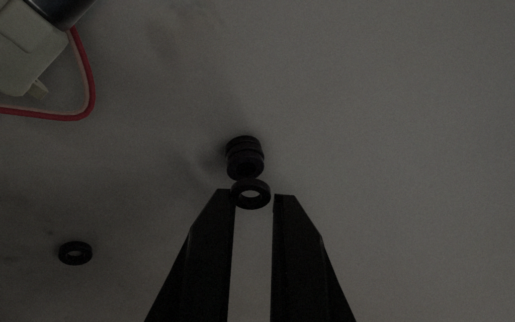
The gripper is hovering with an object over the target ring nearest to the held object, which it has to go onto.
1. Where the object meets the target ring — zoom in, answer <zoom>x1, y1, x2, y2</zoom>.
<zoom>190, 130, 300, 240</zoom>
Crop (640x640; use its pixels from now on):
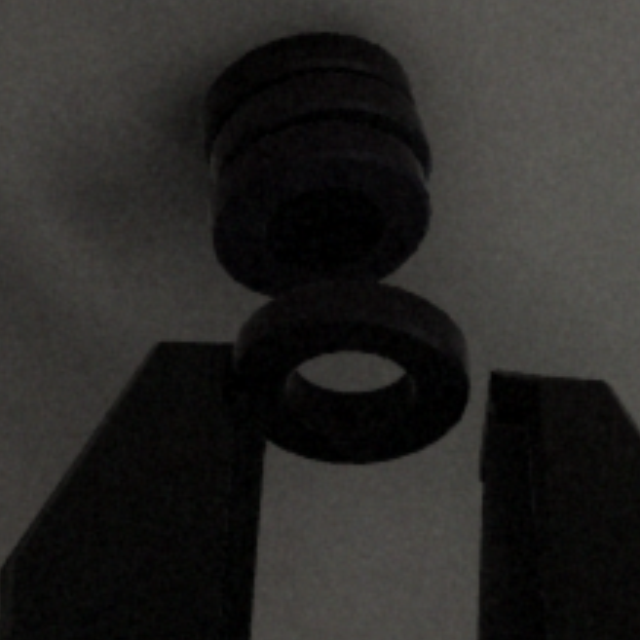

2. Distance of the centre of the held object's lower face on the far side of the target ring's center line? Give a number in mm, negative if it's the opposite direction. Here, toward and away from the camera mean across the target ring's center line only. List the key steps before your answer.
Leading end at [351, 353], target ring at [323, 231]
Gap along the axis ≈ 9.6 mm
Pushed straight on, it lands at [311, 180]
Its miss has a component of 52.1 px closer to the camera
Scale that way ≈ 15.81 px/mm
Offset = 52.1 / 15.81 = 3.3 mm
=> -3.3

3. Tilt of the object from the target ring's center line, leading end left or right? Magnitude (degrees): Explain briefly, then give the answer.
Leading end at [351, 353]
10 mm back along its center line: [346, 555]
If it were straight, that would be at [396, 550]
The difference has a component of 50.4 px left
At about 26.26 px/mm, that's 50.4 / 26.26 = 1.9 mm
Its tail end leans asin(1.9 / 10) = 11° that way, so its leading end points right
=> 11° right

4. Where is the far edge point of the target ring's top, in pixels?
[340, 302]

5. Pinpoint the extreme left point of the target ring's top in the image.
[214, 256]

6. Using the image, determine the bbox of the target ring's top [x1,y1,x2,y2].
[213, 153, 432, 305]

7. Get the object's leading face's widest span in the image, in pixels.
236

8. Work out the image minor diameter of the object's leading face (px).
150

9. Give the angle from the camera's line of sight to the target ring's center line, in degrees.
48

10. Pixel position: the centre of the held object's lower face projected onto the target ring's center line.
[363, 403]
